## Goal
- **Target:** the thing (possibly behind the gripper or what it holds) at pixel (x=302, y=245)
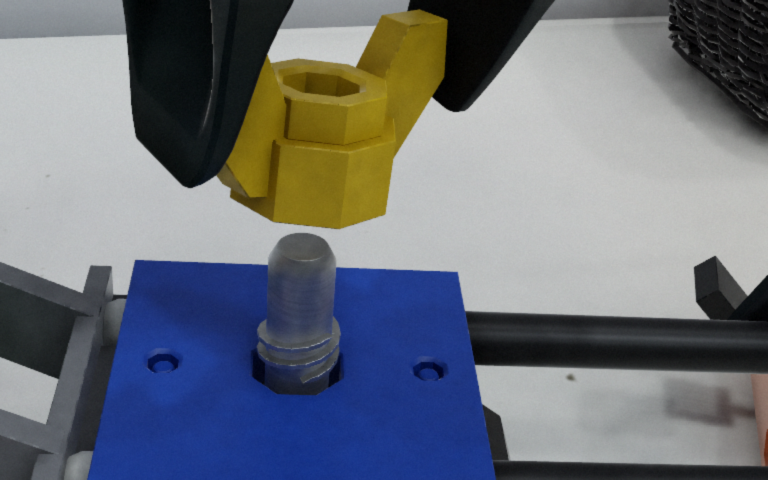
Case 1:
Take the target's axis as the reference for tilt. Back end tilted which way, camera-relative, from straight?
Away from the camera.
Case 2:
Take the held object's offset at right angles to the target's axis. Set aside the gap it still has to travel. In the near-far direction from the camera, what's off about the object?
It's too near the camera.
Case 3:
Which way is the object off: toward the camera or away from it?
Toward the camera, 3.5 mm.
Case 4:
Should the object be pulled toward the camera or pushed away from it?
pushed
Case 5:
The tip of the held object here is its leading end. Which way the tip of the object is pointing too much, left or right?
It points too much to the left.
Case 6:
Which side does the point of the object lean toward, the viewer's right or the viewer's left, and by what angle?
The viewer's left, 3°
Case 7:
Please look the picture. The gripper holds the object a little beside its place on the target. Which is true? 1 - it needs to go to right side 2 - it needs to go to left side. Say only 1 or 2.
2
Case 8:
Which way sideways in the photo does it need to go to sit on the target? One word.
left
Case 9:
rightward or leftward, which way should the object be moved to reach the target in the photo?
leftward
